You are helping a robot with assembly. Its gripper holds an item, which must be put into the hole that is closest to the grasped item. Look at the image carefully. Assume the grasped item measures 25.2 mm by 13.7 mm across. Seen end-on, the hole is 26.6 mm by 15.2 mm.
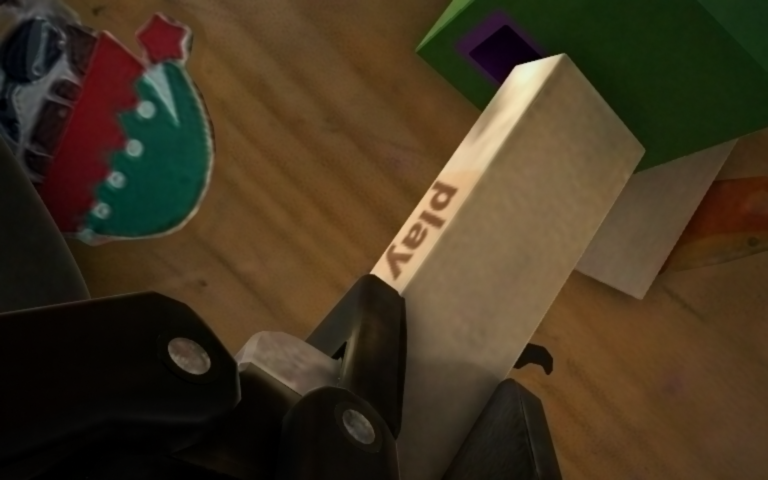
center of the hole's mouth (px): (533, 83)
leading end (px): (581, 107)
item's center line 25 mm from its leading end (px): (510, 213)
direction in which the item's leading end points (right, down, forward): [0.56, -0.79, 0.27]
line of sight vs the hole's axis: 54°
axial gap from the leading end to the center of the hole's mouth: 8.8 mm
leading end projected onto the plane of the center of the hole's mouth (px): (601, 73)

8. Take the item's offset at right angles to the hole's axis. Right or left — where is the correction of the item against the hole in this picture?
Left

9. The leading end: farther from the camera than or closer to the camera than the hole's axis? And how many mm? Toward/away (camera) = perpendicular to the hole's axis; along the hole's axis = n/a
13.3 mm closer

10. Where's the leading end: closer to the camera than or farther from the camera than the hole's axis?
closer

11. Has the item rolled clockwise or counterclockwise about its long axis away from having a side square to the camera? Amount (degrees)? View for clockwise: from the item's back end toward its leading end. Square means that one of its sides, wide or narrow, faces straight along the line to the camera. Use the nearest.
31° clockwise

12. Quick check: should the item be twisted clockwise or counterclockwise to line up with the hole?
counterclockwise

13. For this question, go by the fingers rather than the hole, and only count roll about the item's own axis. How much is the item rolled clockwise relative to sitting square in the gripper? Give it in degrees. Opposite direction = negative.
+12

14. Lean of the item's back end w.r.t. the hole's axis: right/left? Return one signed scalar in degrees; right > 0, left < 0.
-1

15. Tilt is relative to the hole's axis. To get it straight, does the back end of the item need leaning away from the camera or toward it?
Toward the camera
